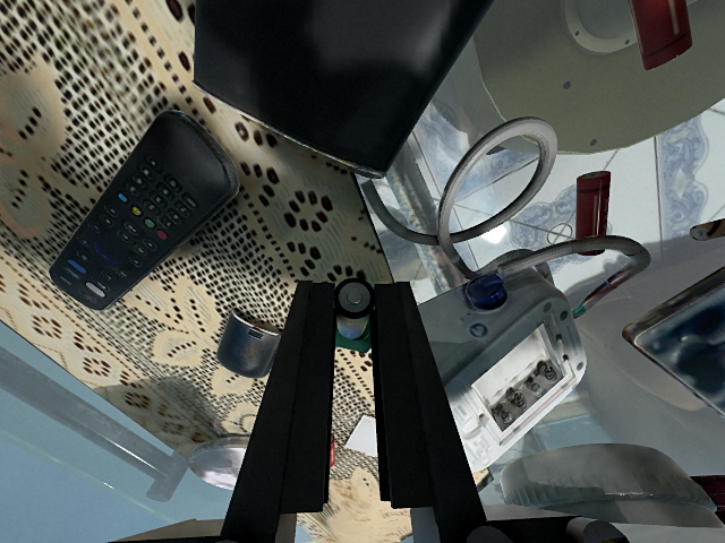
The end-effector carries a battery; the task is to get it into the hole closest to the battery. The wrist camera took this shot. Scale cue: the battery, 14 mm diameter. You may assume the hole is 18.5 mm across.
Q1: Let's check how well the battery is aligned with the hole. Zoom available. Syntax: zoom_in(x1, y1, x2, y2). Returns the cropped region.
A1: zoom_in(290, 260, 410, 380)
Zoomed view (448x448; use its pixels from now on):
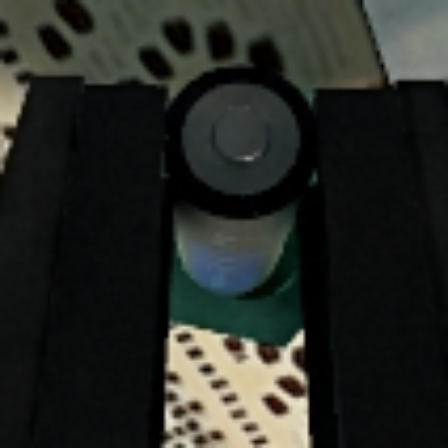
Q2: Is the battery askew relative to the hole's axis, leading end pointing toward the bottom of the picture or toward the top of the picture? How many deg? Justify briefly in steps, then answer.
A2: Leading end at [229, 243]
50 mm back along its center line: [241, 133]
If it were straight, that would be at [241, 194]
The difference has a component of 61.9 px toward the top of the picture
At about 11.86 px/mm, that's 61.9 / 11.86 = 5.2 mm
Its back end leans asin(5.2 / 50) = 6° that way, so its leading end points toward the bottom of the picture
So: down, 6°
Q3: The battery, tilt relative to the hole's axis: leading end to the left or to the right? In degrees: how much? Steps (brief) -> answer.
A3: Leading end at [229, 243]
50 mm back along its center line: [241, 133]
If it were straight, that would be at [241, 194]
The difference has a component of 1.0 px to the left
At about 11.92 px/mm, that's 1.0 / 11.92 = 0.1 mm
Its back end leans asin(0.1 / 50) = 0° that way
So: 0°
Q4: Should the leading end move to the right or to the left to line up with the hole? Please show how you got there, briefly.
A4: Leading end at [229, 243], hole at [249, 230]
Gap along the axis ≈ 1.3 mm
Pushed straight in, it lands at [229, 244]
Its miss has a component of 20.3 px to the left
Scale that way ≈ 7.16 px/mm
Offset = 20.3 / 7.16 = 2.8 mm
So: right
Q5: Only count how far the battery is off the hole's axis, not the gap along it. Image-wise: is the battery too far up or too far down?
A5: Too far down
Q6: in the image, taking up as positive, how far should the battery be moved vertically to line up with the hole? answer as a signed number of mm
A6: +1.9 mm
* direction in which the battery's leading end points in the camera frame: [-0.06, 0.40, 0.91]
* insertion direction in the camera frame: [-0.06, 0.30, 0.95]
